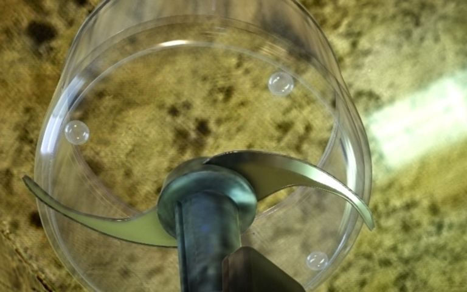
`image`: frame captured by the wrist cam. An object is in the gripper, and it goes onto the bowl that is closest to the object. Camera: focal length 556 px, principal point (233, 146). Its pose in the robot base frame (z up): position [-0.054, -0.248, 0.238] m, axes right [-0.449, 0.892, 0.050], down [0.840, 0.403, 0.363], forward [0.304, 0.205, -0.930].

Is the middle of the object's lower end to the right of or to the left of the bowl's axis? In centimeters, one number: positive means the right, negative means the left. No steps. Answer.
0.0
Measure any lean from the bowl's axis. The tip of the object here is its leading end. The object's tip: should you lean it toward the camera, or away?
away
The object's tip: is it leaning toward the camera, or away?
toward
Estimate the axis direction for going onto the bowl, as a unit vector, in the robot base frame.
[0.00, 0.00, -1.00]
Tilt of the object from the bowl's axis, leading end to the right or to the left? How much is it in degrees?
left, 1°
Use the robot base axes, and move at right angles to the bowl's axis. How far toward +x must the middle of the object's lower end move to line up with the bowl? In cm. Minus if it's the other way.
0.6
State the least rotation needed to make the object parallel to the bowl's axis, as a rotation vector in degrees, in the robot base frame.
[6, -9, 0]
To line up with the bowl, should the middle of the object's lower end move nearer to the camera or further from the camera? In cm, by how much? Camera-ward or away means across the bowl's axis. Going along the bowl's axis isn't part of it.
further, 0.6 cm
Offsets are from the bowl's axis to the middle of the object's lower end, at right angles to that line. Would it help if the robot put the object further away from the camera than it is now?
Yes
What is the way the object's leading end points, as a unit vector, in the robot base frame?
[-0.15, -0.10, -0.98]
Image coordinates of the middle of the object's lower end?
(206, 190)
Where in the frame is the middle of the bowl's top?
(205, 199)
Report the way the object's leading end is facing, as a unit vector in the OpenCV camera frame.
[-0.07, -0.53, 0.85]
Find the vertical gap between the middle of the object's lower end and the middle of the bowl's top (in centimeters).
0.6 cm
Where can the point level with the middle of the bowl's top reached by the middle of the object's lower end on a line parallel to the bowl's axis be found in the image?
(206, 181)
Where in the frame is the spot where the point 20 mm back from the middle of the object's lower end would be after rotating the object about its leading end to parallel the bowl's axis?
(206, 223)
